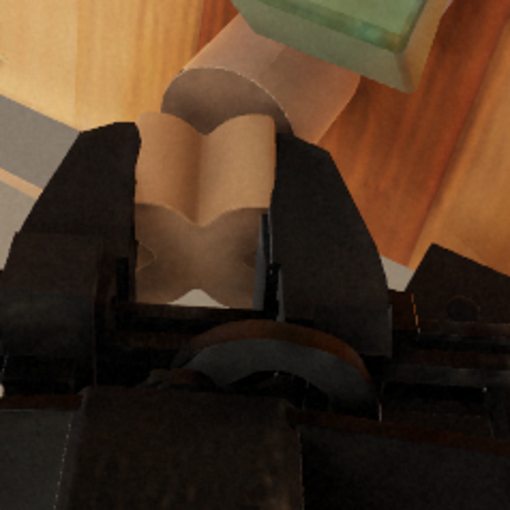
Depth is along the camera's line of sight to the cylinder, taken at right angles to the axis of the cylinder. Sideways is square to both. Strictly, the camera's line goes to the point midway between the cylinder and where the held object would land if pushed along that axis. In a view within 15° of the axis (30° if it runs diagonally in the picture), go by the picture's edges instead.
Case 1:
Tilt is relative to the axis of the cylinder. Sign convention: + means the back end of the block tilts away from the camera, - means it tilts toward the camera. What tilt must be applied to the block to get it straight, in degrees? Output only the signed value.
+14

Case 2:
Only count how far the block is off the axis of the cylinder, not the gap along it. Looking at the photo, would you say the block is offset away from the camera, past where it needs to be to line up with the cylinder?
Yes

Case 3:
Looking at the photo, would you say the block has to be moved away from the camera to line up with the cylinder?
No

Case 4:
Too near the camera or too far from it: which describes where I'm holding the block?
Too far from it.

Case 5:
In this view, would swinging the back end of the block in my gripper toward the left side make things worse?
No
